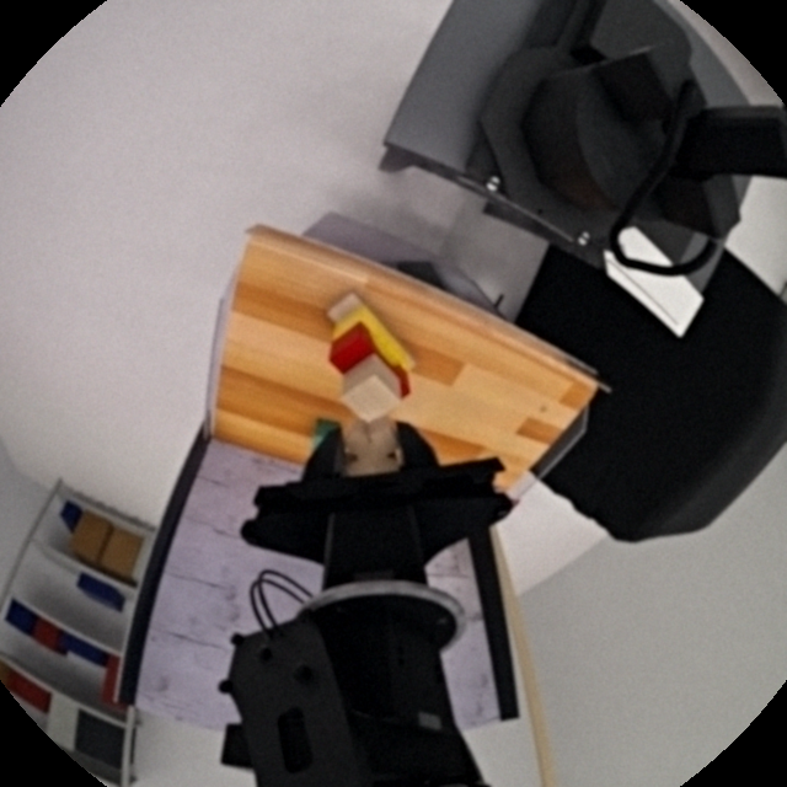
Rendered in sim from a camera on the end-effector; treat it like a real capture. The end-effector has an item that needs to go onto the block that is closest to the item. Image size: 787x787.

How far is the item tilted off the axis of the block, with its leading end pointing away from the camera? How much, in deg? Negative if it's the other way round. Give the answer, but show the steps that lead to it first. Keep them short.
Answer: If it were straight, the item would be seen about 44° from end-on
It's seen about 18° from end-on
Its tail end leans 44 - 18 = 26° toward the camera, so its leading end points away from the camera
=> 26

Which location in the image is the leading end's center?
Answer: (371, 439)

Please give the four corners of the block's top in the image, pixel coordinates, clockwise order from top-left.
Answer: (339, 400), (374, 375), (402, 404), (368, 425)

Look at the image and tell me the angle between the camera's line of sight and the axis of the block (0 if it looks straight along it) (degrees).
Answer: 38

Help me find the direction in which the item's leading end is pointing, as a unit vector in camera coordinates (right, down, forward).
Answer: [-0.06, -0.18, 0.98]

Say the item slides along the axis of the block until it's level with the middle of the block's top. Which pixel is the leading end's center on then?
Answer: (371, 401)
